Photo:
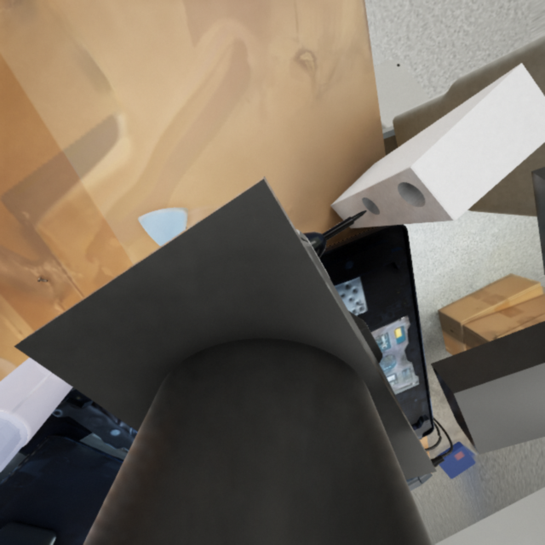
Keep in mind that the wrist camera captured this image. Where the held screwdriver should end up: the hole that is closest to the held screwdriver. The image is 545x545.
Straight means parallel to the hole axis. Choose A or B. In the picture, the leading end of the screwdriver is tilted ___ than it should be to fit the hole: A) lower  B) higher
A

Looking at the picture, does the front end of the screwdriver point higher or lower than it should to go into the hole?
lower

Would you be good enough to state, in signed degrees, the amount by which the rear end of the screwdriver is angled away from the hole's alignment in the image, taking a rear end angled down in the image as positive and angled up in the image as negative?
-11°

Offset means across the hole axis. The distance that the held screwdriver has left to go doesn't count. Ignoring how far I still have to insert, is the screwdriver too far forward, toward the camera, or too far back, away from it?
It's too far forward.
